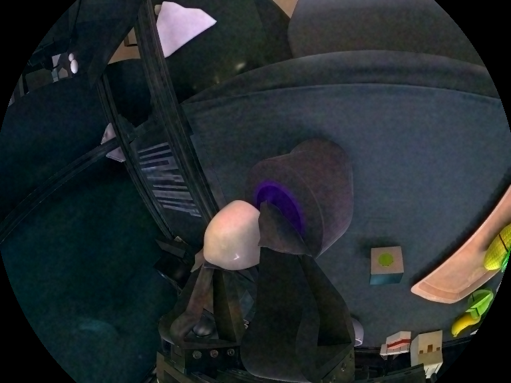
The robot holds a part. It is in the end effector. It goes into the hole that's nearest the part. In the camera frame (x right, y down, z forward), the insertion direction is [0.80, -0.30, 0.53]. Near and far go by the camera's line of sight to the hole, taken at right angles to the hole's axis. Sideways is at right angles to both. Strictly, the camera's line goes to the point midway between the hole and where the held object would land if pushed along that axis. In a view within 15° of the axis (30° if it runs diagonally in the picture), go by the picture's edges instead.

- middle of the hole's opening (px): [276, 216]
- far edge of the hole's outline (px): [262, 223]
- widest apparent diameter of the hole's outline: 64 px
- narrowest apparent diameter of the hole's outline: 37 px
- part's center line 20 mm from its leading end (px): [223, 246]
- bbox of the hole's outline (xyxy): [256, 185, 301, 244]
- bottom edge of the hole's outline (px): [290, 244]
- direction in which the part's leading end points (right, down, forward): [0.69, -0.34, 0.64]
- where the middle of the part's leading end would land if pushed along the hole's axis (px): [272, 218]
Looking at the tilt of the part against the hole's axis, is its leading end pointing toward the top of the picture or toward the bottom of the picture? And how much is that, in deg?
6° up
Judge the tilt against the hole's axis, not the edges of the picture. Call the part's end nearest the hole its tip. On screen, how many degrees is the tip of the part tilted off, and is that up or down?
6°, up
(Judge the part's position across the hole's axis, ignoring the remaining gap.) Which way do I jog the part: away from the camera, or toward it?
toward
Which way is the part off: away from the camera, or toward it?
away
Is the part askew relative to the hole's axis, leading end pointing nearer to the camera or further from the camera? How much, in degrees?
7° further
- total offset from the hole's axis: 5 mm
